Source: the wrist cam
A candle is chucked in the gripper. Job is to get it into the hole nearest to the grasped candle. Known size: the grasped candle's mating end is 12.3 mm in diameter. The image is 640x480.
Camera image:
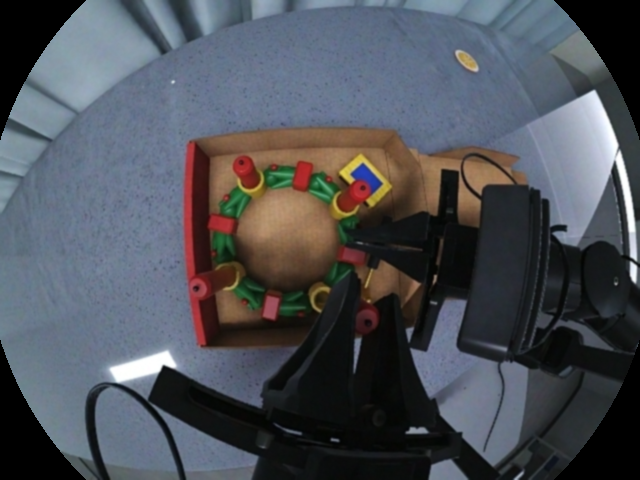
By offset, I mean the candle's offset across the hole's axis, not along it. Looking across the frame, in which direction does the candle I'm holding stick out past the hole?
To the right.
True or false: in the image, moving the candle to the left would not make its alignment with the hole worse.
True
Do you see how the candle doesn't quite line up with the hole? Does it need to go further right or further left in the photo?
It needs to go further left.
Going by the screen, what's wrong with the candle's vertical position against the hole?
It's high
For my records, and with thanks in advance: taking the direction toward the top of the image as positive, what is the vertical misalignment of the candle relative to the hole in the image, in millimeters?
+10 mm
